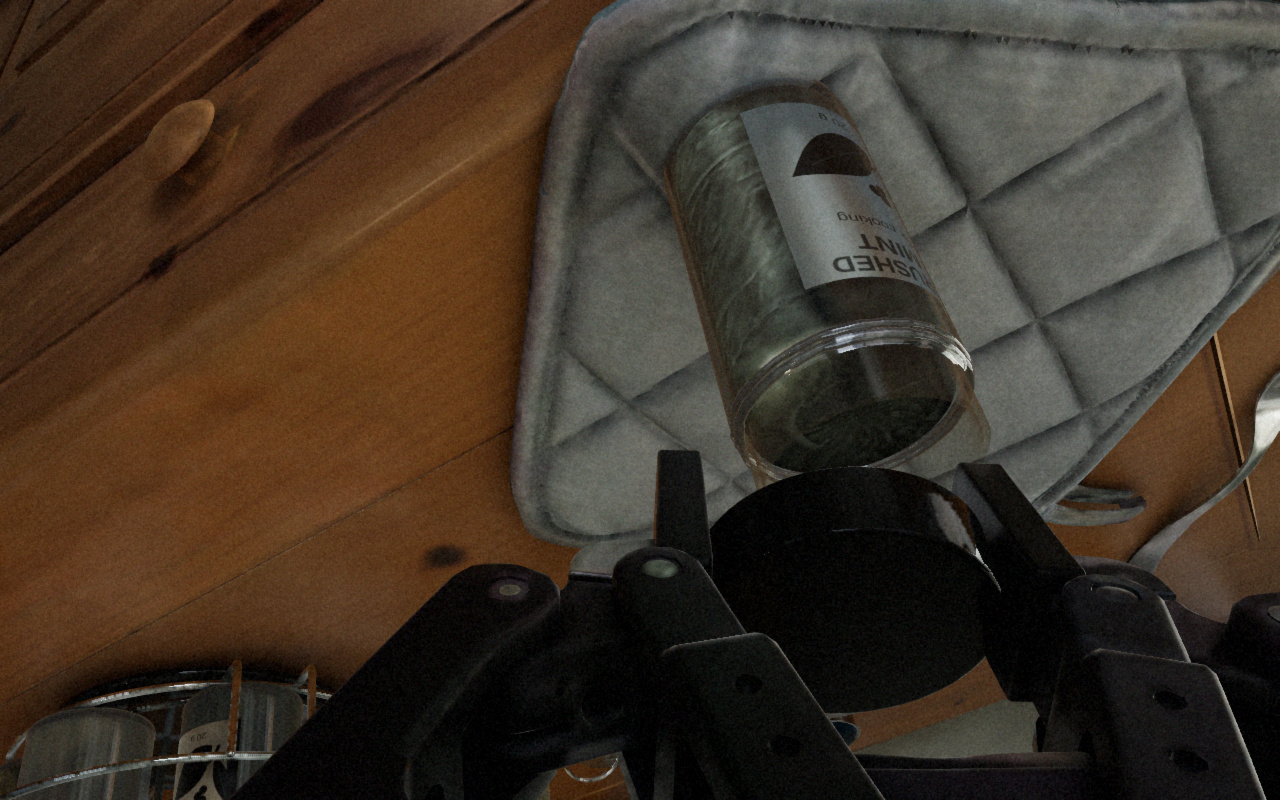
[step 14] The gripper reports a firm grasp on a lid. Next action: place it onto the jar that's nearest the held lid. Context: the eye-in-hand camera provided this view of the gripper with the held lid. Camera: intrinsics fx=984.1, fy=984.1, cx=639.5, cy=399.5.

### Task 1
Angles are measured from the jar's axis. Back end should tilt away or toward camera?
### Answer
away

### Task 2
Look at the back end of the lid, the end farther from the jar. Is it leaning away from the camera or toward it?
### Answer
Toward it

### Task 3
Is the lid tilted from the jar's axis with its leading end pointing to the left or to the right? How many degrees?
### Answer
right, 5.7°

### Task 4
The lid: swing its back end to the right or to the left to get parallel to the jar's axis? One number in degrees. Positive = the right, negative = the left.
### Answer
5.7

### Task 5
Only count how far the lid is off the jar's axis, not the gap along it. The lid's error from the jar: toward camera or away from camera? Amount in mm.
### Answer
Toward camera, 4.0 mm.

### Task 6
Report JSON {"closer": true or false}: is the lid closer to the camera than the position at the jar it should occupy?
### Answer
{"closer": true}

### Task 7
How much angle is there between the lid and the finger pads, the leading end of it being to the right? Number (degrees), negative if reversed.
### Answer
-1.2

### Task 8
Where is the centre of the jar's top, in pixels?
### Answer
(873, 469)

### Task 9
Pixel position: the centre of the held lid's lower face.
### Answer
(838, 567)

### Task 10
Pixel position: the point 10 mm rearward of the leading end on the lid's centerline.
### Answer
(848, 619)

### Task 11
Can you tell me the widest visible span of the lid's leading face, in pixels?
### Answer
291 px

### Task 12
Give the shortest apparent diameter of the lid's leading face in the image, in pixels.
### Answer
184 px

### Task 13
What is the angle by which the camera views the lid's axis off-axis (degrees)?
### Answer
50.9°

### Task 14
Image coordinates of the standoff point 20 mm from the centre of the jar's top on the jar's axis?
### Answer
(912, 572)

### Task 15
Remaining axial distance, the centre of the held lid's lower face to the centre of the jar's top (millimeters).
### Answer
17.5 mm

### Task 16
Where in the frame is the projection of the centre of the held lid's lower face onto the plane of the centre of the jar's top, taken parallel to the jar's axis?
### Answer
(809, 476)

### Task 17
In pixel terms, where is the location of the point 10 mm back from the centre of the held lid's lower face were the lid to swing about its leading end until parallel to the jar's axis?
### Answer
(857, 625)
